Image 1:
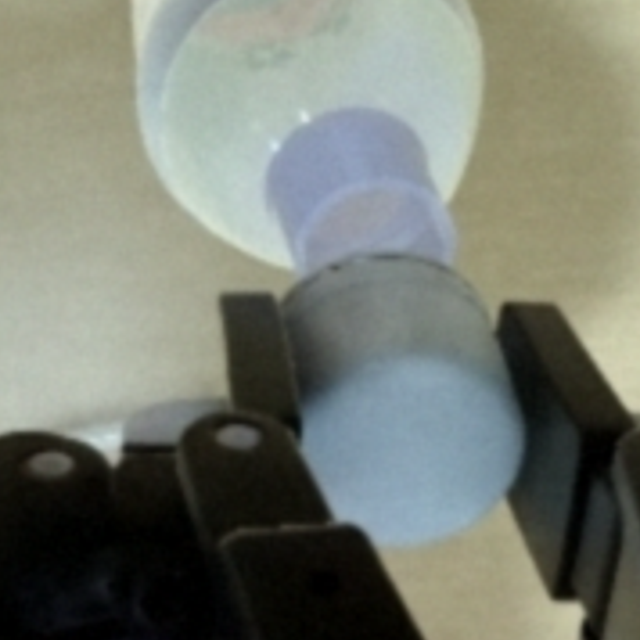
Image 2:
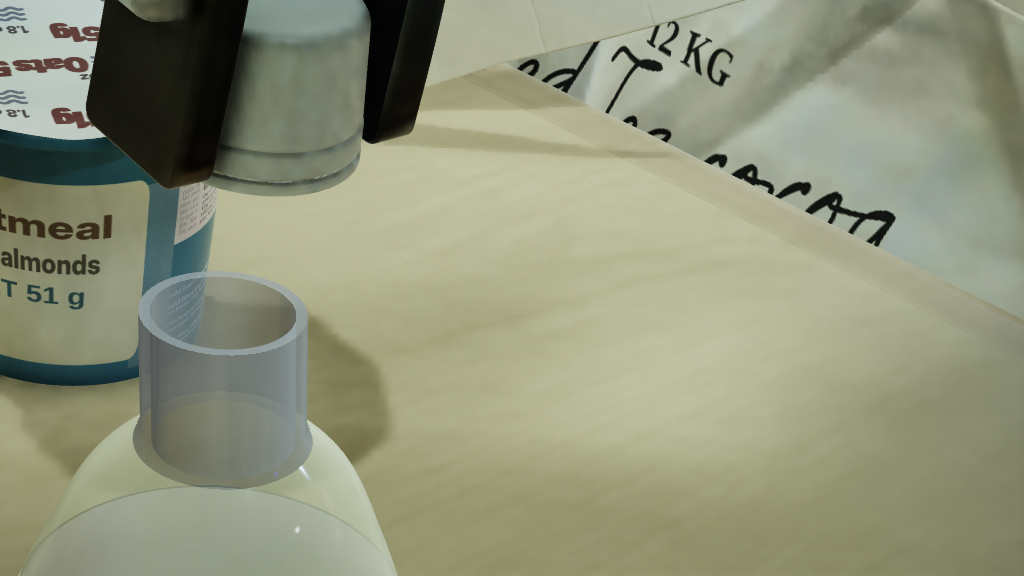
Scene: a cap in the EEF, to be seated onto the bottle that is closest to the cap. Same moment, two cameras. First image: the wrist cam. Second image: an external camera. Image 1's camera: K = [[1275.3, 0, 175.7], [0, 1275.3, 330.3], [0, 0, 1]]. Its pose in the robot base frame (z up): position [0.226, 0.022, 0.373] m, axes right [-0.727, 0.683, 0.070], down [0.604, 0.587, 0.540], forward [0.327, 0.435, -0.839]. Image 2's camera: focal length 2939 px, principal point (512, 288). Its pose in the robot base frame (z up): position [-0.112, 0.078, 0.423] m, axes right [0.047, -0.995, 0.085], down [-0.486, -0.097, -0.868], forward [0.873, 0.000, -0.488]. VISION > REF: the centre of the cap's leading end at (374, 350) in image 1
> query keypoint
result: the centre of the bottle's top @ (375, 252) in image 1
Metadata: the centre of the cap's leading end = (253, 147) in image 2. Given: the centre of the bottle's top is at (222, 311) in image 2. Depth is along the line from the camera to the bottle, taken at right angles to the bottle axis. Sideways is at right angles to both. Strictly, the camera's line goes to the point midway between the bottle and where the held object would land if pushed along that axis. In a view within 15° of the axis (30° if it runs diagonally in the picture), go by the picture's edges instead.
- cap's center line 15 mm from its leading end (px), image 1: (390, 412)
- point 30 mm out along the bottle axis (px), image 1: (421, 362)
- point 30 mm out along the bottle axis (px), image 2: (230, 128)
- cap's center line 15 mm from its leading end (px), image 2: (266, 52)
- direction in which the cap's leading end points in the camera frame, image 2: [-0.17, 0.87, 0.47]
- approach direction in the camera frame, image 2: [-0.08, 0.87, 0.49]
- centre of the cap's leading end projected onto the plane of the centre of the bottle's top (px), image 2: (246, 298)
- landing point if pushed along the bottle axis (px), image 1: (341, 259)

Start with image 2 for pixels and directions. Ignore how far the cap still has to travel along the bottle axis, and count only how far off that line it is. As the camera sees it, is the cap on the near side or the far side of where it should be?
the far side

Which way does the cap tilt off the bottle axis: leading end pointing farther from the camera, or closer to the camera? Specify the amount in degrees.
0.6° closer

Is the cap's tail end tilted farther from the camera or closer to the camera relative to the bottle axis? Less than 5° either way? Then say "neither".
neither

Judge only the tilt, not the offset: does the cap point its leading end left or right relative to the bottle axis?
left

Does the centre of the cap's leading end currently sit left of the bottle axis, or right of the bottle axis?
right

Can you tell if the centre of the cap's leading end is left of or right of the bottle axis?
right
